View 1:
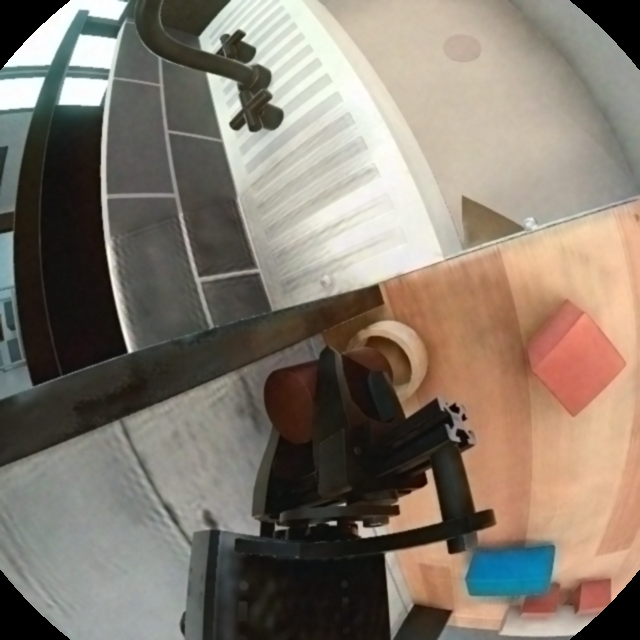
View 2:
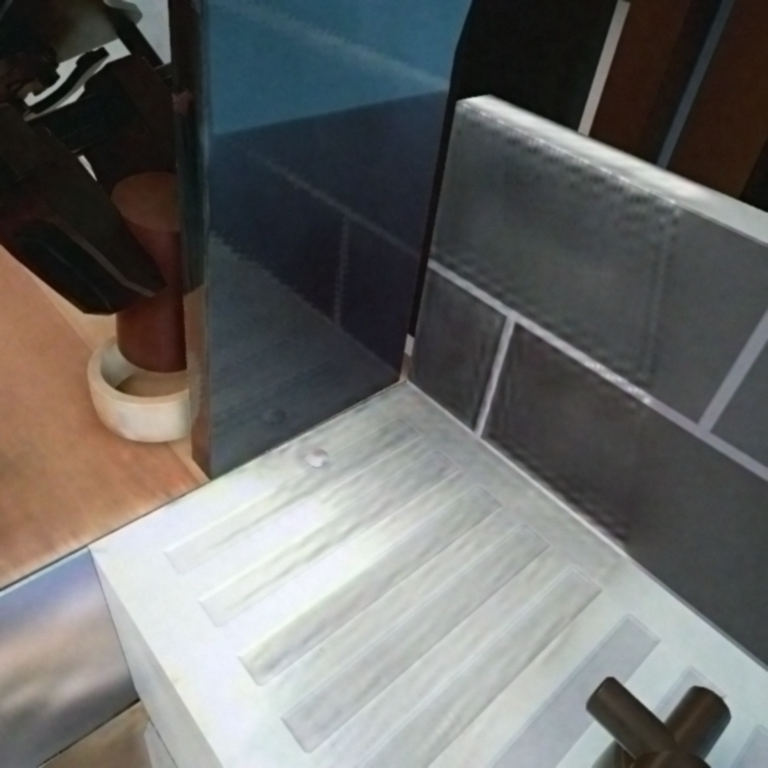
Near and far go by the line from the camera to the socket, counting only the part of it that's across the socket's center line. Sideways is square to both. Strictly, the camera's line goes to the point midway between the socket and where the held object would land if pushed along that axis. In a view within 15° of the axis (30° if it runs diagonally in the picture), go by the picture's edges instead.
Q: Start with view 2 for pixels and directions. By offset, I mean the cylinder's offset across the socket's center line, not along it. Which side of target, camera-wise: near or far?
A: Far.

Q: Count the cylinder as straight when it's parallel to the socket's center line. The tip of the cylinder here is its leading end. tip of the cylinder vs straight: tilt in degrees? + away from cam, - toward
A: +7.7°

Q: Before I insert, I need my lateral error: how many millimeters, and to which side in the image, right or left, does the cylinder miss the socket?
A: 3 mm, right

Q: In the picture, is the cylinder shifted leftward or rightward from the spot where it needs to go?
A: It's shifted rightward.

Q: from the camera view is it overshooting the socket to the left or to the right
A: to the right

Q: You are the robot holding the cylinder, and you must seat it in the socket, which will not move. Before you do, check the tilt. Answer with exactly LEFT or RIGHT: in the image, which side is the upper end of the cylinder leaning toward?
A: RIGHT

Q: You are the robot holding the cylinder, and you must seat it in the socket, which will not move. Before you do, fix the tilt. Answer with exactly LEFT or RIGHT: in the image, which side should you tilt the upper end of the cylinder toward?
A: LEFT

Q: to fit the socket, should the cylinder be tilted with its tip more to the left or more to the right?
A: right
